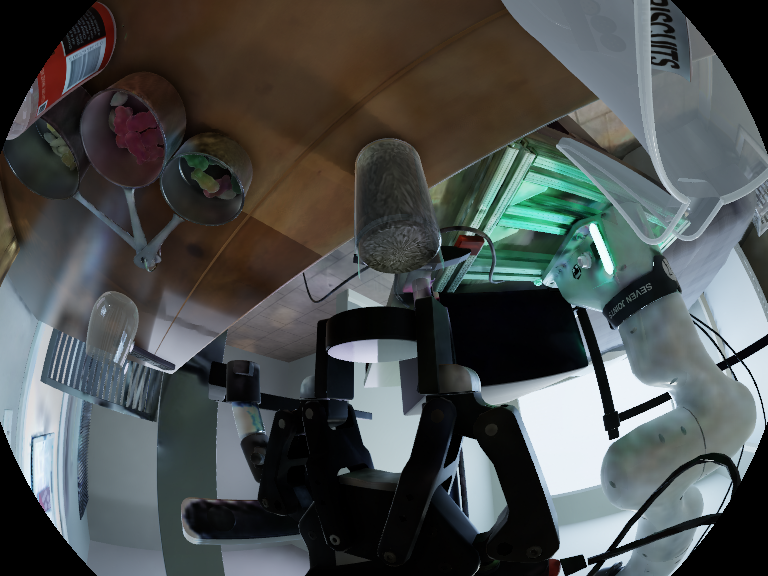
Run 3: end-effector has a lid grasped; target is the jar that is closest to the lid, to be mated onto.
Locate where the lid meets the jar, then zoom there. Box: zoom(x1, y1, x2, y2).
zoom(240, 160, 480, 400)
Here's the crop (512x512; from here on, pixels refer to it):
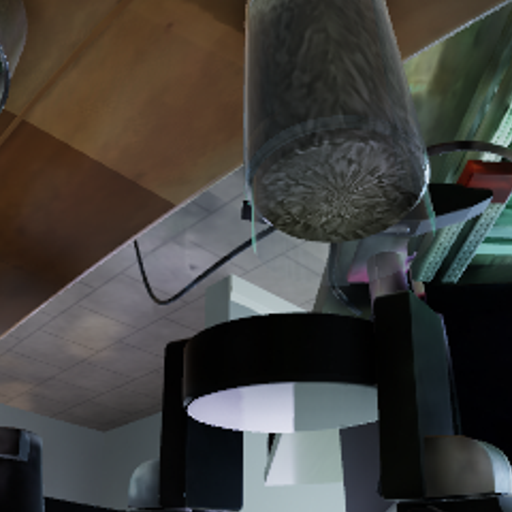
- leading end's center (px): (293, 353)
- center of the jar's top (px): (339, 196)
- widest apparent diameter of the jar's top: 165 px
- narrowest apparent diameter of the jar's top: 102 px
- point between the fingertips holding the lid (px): (298, 323)
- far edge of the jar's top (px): (340, 242)
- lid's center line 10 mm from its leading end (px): (294, 400)
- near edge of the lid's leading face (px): (282, 311)
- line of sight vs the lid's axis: 71 deg
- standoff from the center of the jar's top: 35 mm
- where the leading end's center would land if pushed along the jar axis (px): (285, 217)
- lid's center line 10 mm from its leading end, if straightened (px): (295, 398)
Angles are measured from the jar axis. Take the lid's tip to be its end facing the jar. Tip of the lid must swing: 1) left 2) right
1
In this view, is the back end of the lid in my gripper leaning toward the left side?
Yes
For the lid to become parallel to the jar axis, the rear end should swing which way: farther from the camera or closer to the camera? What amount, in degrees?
5 deg closer
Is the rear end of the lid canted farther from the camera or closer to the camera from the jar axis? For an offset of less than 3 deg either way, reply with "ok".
farther
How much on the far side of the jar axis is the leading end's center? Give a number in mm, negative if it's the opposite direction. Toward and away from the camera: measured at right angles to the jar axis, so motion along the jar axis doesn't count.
6
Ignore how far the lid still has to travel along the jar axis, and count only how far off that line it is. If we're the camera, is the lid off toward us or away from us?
away from us
